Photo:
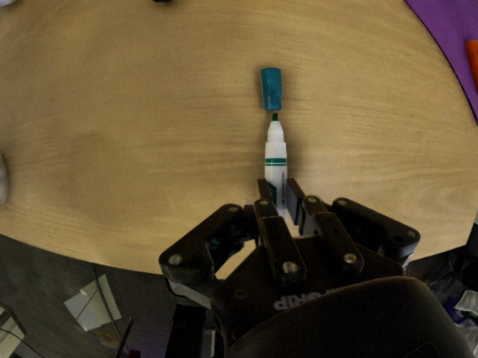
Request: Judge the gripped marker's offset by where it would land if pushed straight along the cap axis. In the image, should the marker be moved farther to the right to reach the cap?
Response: No
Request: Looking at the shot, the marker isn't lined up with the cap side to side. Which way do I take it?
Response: Left
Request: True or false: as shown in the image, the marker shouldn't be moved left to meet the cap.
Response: False
